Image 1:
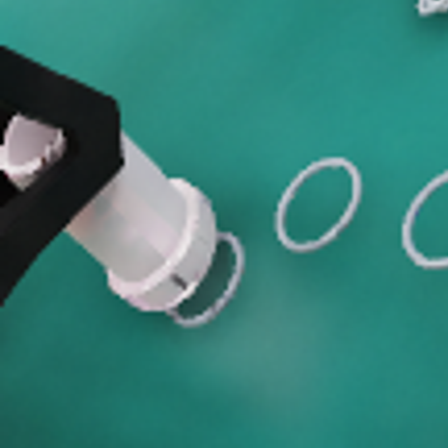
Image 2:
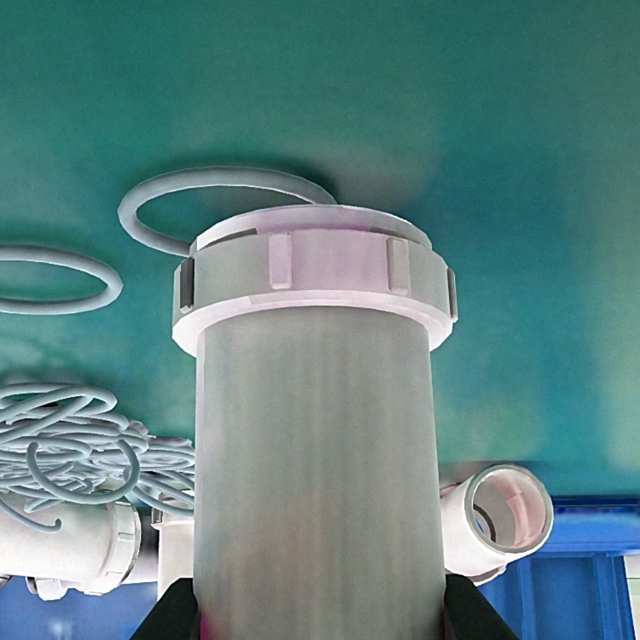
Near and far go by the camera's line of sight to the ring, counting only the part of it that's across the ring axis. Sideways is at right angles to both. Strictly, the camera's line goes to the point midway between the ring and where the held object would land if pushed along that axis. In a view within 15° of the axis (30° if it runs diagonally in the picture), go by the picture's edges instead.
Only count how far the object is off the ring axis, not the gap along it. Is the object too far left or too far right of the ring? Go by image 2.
right

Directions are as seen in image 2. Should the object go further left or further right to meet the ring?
left

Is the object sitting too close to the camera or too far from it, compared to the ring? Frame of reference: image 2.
Too far
